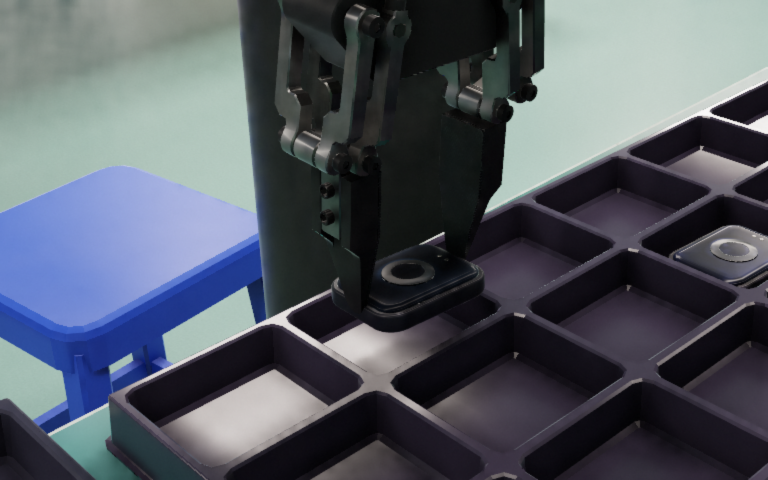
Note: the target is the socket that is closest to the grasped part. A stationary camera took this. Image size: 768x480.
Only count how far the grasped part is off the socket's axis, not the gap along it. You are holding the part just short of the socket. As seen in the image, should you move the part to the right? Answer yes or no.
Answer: No
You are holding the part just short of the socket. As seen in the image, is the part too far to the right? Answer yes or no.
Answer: Yes
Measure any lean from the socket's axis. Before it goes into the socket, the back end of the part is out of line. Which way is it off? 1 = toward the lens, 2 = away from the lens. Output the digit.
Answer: 2
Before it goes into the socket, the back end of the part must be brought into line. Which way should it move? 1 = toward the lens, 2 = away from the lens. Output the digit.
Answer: 1
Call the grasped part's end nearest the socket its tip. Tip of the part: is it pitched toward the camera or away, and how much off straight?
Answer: Toward, 2.5°
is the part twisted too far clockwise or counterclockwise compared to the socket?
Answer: clockwise
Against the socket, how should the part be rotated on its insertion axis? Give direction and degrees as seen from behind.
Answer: Anticlockwise 3.1°
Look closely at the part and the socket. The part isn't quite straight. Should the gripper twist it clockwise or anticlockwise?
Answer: anticlockwise
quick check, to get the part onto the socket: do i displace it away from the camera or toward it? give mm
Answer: away from the camera, 13.1 mm
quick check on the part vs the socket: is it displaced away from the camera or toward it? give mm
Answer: toward the camera, 13.1 mm
